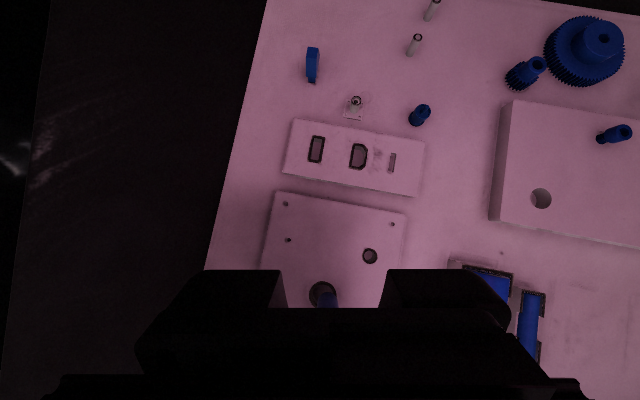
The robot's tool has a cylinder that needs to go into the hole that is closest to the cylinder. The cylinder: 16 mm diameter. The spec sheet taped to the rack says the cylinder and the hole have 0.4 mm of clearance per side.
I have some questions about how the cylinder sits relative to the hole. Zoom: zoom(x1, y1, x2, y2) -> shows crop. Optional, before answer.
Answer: zoom(290, 240, 390, 340)
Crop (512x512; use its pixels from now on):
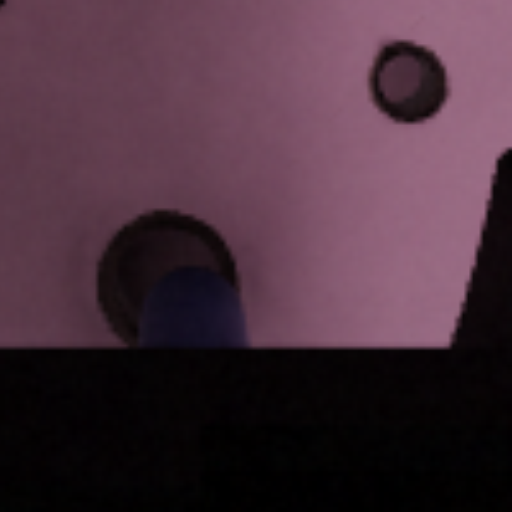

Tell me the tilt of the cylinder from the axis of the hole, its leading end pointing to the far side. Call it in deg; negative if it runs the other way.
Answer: -0.2

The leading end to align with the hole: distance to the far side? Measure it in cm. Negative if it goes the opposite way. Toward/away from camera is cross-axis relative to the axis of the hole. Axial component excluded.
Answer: -0.40
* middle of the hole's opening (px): (167, 283)
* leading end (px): (192, 319)
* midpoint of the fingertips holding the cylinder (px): (189, 391)
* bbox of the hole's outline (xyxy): [114, 227, 221, 339]
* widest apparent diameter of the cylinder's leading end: 108 px
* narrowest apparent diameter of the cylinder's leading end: 104 px
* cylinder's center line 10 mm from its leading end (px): (193, 343)

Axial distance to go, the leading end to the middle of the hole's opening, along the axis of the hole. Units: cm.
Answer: Unclear at this size: probably 0.00 to 2.00 cm. A closer look would settle it.
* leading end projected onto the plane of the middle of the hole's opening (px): (192, 309)
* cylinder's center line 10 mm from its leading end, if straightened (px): (194, 343)
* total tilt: 0.4°
